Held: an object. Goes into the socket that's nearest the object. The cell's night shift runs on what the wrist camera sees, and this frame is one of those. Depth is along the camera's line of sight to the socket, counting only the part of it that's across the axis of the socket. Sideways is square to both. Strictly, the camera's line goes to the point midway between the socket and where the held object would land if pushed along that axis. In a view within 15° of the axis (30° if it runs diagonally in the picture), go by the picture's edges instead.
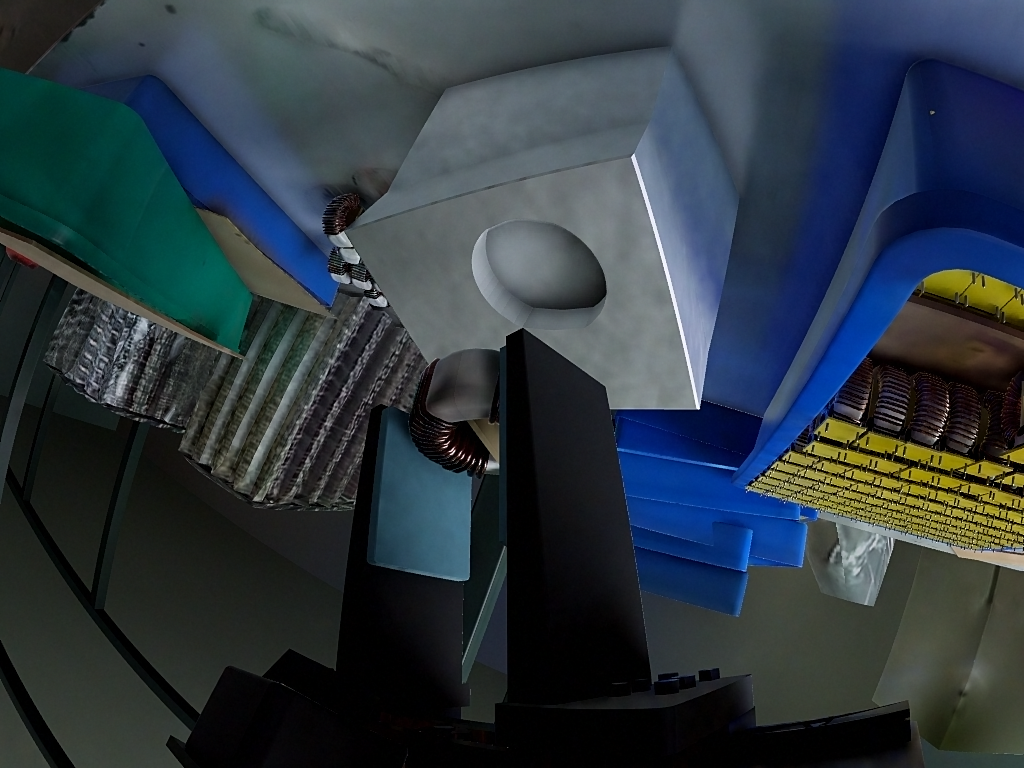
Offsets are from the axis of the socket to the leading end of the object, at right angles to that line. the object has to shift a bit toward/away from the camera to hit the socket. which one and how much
toward, 3.4 mm

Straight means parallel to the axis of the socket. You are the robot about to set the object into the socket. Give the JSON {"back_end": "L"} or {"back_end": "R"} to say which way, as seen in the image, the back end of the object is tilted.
{"back_end": "R"}

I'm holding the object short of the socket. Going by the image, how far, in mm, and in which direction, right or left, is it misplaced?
4.2 mm, right

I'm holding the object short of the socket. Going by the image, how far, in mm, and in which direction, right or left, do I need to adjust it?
4.2 mm, left
